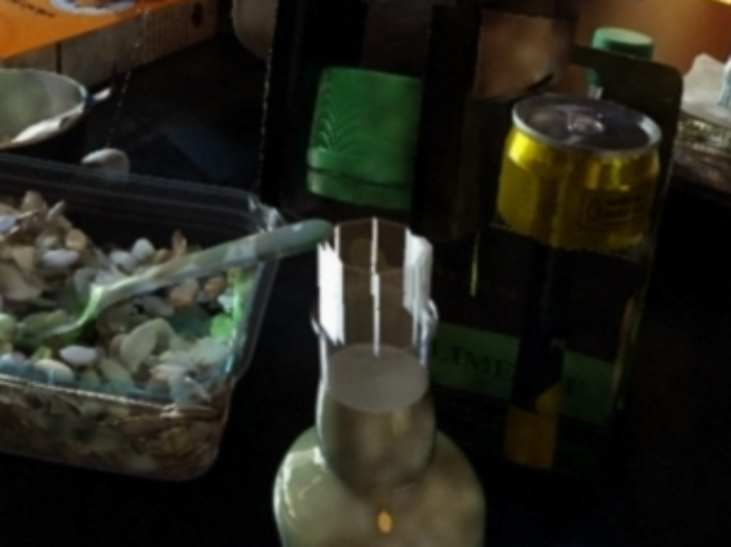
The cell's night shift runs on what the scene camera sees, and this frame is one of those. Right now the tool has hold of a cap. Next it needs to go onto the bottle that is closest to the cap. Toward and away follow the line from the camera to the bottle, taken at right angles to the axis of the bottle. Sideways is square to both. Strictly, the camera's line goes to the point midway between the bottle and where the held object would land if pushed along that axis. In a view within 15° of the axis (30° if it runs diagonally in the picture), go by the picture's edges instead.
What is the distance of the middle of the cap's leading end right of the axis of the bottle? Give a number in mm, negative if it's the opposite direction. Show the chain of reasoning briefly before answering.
Leading end at (375, 198), bottle at (375, 245)
Gap along the axis ≈ 9.1 mm
Pushed straight on, it lands at (373, 243)
Its miss has a component of 2.4 px left
Scale that way ≈ 5.47 px/mm
Offset = 2.4 / 5.47 = 0.4 mm
Final answer: -0.4
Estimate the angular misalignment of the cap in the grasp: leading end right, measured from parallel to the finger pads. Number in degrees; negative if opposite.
0
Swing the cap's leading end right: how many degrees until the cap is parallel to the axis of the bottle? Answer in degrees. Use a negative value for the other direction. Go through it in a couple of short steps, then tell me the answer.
Leading end at (375, 198)
20 mm back along its center line: (390, 83)
If it were straight, that would be at (383, 89)
The difference has a component of 7.1 px right
At about 5.76 px/mm, that's 7.1 / 5.76 = 1.2 mm
Its top leans asin(1.2 / 20) = 3° that way, so its leading end points left
Final answer: 3
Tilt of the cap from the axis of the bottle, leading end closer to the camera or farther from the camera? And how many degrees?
Closer, 21°
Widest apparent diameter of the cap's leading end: 140 px
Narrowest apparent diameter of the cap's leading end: 16 px
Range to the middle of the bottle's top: 14.6 cm
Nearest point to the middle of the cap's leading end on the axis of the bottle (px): (377, 199)
